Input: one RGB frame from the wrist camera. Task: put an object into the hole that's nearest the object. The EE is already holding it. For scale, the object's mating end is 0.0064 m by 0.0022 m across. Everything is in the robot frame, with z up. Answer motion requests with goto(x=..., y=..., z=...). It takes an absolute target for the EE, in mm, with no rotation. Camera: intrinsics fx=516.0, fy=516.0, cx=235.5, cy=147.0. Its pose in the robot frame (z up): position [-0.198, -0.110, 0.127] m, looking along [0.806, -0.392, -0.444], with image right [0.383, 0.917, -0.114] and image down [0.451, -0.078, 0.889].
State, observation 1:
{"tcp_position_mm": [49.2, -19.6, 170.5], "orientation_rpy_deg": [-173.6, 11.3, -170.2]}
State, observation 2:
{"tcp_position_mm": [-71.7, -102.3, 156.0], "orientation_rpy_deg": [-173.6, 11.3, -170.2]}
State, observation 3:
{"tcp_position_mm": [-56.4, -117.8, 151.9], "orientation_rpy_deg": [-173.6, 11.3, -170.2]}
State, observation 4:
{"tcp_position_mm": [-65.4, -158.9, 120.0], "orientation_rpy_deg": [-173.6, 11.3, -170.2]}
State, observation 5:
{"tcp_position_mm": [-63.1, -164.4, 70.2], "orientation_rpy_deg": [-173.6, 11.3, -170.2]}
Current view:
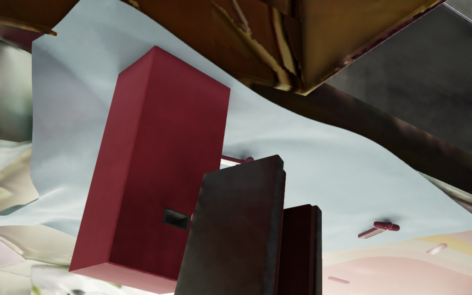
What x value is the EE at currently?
-63.1
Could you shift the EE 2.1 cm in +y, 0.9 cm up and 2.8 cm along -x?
goto(x=-91.1, y=-143.4, z=79.2)
